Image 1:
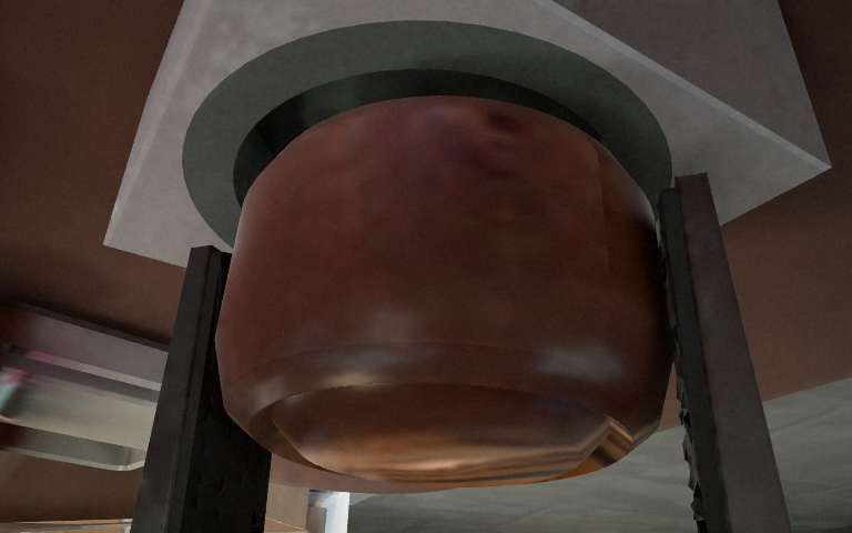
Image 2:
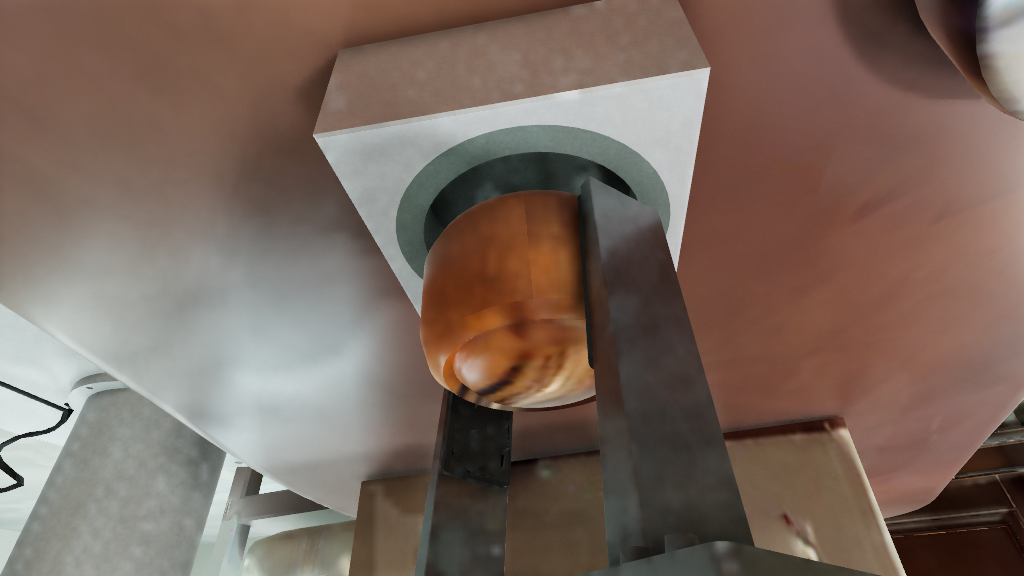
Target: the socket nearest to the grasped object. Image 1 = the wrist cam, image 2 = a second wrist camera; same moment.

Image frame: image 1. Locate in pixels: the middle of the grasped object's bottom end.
[446, 223]
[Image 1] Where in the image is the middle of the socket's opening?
[425, 208]
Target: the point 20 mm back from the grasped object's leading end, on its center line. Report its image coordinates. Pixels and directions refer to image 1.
[442, 329]
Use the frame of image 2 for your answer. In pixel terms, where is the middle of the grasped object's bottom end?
[532, 263]
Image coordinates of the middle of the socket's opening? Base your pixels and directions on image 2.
[532, 238]
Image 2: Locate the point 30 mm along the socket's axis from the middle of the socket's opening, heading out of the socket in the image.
[539, 318]
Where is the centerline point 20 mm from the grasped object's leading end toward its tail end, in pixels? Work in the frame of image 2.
[537, 315]
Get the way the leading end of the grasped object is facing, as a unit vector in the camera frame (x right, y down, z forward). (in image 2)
[-0.05, -0.80, 0.59]
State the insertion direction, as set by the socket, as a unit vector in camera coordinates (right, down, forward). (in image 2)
[-0.04, -0.81, 0.59]
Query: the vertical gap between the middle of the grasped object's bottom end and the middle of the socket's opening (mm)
5.6
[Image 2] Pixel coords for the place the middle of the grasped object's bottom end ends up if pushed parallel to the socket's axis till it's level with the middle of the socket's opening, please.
[531, 249]
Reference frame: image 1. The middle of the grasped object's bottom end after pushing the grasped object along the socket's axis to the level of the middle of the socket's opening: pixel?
[446, 197]
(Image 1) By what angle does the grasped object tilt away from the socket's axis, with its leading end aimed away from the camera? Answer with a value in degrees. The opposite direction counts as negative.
0
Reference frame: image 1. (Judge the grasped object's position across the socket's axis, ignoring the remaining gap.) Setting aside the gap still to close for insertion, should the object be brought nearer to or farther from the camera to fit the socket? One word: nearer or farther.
farther
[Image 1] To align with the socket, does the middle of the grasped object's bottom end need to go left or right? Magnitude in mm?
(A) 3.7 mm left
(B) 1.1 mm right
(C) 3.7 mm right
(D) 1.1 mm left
A
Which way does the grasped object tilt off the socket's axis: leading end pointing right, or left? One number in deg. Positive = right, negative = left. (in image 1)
+1
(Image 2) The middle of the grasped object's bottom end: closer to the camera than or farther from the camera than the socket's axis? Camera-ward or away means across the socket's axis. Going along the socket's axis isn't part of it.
Farther
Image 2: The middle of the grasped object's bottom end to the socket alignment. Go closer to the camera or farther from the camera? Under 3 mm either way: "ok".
Closer
